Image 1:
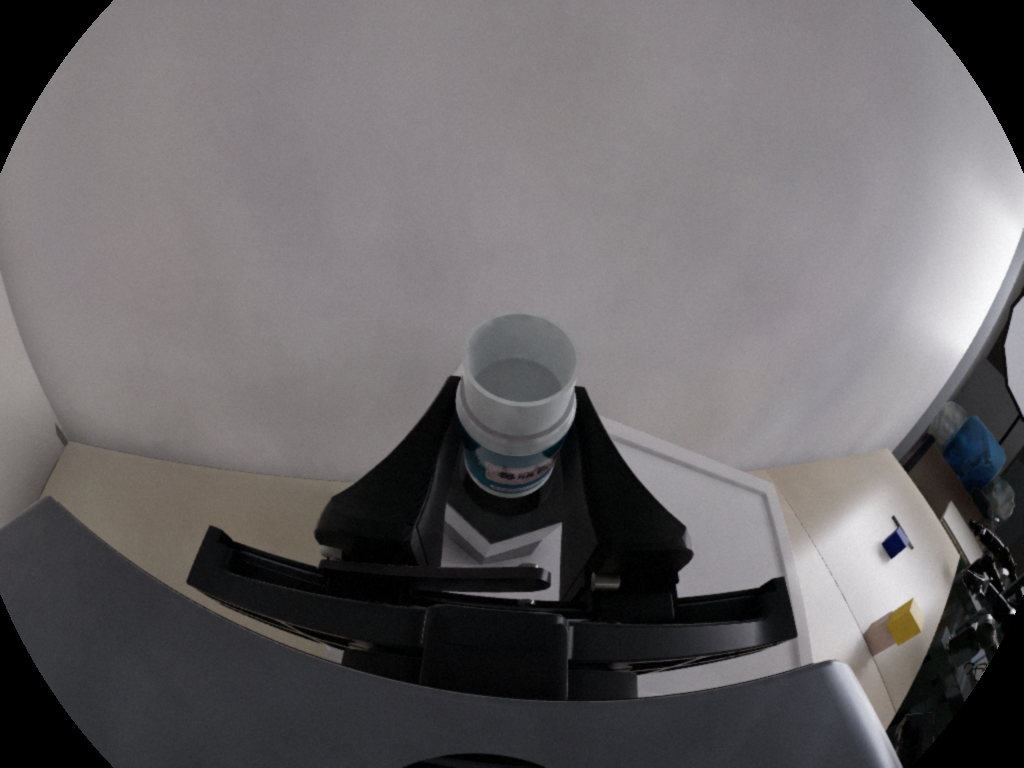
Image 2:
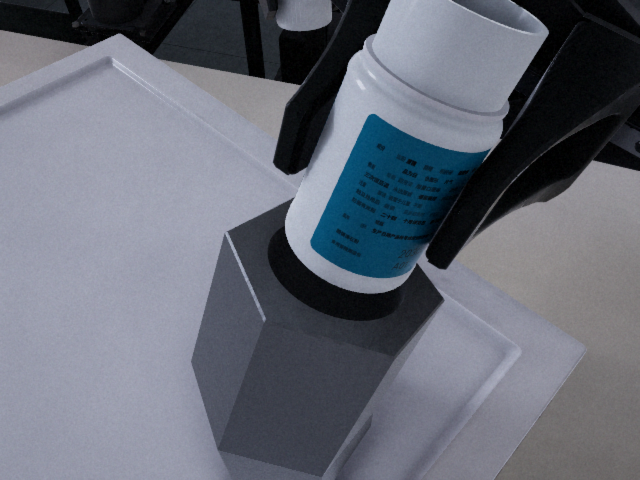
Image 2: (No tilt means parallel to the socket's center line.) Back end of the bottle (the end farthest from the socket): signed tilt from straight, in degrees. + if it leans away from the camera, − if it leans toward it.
-2°

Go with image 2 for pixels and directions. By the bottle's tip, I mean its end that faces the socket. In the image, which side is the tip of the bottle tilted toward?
Left

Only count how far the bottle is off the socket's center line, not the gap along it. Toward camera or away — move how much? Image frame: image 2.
2.5 mm away from the camera.

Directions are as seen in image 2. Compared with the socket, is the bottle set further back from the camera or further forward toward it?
Further forward

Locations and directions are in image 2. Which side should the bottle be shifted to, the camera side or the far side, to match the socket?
The far side, 2.5 mm.
